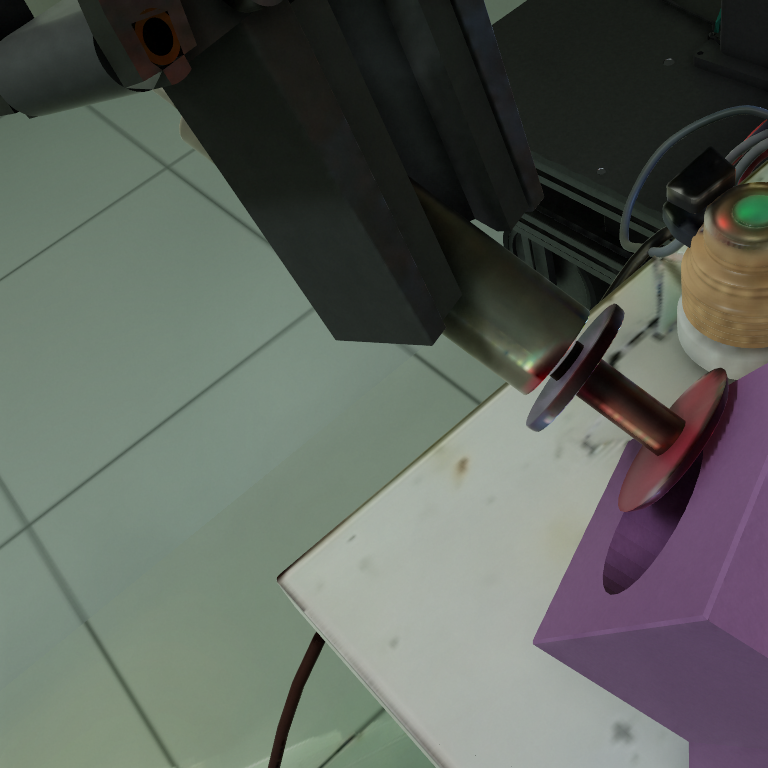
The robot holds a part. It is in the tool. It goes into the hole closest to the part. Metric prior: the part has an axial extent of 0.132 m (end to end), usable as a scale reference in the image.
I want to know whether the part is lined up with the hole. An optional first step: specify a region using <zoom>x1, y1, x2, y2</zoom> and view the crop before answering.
<zoom>338, 300, 768, 730</zoom>
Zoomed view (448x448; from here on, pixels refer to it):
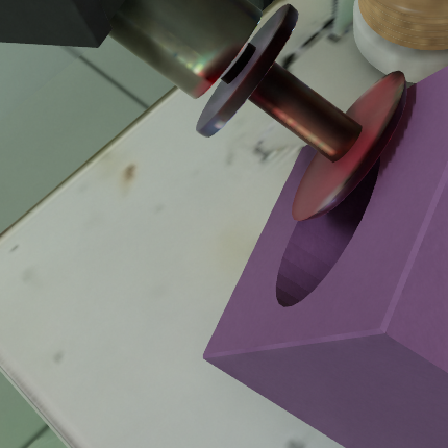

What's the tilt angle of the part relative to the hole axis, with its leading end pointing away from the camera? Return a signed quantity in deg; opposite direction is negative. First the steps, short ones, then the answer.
Leading end at (357, 151)
30 mm back along its center line: (220, 50)
If it were straight, that would be at (213, 61)
The difference has a component of 0.8 px away from the camera
At about 0.84 px/mm, that's 0.8 / 0.84 = 1.0 mm
Its back end leans asin(1.0 / 30) = 2° that way, so its leading end points towards the camera
Final answer: -2

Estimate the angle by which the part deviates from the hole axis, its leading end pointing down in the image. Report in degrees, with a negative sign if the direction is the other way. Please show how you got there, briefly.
Leading end at (357, 151)
30 mm back along its center line: (220, 50)
If it were straight, that would be at (213, 61)
The difference has a component of 13.6 px up in the image
At about 5.69 px/mm, that's 13.6 / 5.69 = 2.4 mm
Its back end leans asin(2.4 / 30) = 5° that way, so its leading end points down in the image
Final answer: 5

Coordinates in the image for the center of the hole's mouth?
(326, 221)

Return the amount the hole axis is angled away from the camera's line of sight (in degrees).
72

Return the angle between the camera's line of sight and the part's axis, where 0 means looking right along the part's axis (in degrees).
74

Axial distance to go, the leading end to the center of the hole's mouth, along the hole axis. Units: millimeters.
2.0 mm

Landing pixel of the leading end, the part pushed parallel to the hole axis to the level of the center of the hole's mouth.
(366, 157)

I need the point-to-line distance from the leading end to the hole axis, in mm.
13.2
